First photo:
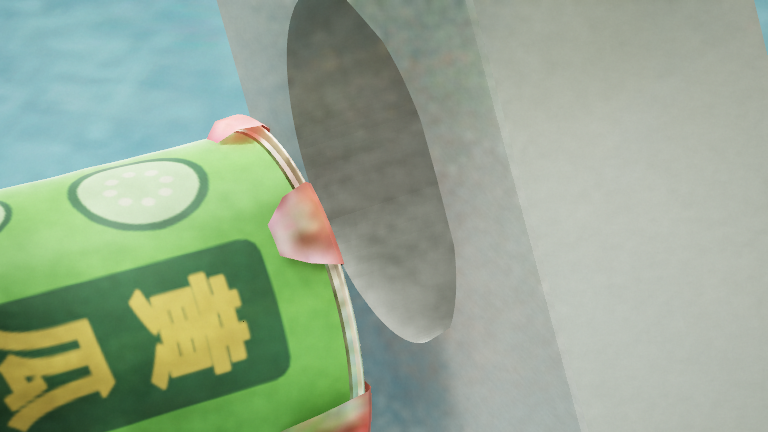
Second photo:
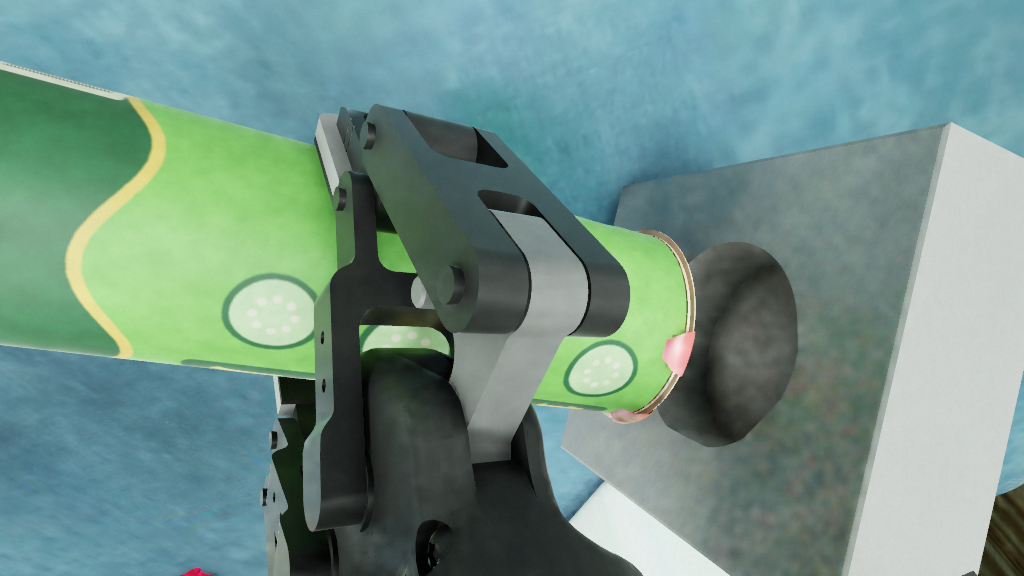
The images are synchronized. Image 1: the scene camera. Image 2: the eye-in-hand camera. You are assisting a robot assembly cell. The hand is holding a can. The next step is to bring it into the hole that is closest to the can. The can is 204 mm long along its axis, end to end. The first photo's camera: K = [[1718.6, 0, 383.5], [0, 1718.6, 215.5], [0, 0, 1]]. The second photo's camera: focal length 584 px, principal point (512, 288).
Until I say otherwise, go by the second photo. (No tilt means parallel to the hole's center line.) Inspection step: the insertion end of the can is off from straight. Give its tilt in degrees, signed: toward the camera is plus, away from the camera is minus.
-3°
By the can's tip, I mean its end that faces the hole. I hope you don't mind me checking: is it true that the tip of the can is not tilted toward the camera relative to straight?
Yes
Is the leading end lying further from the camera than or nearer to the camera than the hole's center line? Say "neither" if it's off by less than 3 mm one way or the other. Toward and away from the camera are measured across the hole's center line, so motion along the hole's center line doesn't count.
further
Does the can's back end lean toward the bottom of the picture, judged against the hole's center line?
yes
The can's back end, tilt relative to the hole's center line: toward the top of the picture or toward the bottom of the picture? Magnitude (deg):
3° down
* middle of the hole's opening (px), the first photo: (365, 169)
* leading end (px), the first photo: (288, 300)
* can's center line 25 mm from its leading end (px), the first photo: (160, 337)
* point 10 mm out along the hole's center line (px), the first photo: (316, 184)
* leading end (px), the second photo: (628, 326)
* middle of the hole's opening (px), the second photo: (712, 343)
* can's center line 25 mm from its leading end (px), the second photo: (569, 315)
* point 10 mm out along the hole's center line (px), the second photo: (688, 337)
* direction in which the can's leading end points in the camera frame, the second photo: [0.90, 0.18, 0.40]
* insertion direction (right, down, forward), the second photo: [0.91, 0.23, 0.35]
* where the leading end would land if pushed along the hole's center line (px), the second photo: (678, 338)
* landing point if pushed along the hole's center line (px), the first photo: (393, 263)
